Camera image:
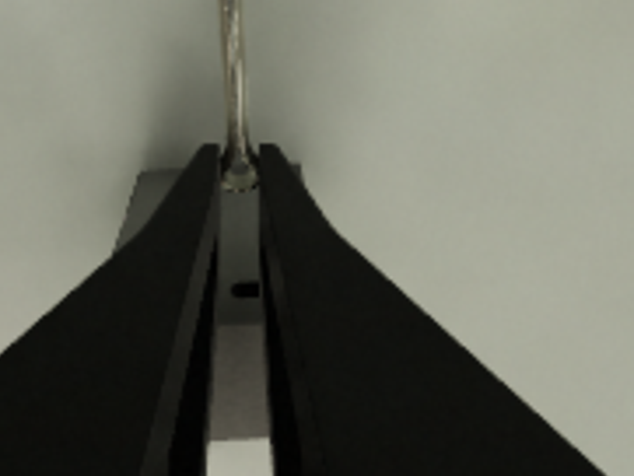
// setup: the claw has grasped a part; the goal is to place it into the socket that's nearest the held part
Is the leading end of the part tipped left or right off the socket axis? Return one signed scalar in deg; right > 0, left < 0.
-0.6
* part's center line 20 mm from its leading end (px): (235, 94)
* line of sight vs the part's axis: 48.4 deg
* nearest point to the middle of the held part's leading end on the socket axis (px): (250, 193)
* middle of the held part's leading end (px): (240, 189)
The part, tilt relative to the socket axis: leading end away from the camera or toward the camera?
away
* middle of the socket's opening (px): (256, 289)
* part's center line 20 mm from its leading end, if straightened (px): (233, 81)
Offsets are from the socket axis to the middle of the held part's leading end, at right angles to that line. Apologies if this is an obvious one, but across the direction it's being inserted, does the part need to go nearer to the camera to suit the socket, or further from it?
nearer
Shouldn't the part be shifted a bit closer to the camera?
Yes
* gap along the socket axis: 19.4 mm
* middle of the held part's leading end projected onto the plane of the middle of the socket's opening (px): (246, 284)
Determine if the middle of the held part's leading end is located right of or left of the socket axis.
left
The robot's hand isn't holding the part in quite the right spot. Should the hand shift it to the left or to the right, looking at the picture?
It should shift it to the right.
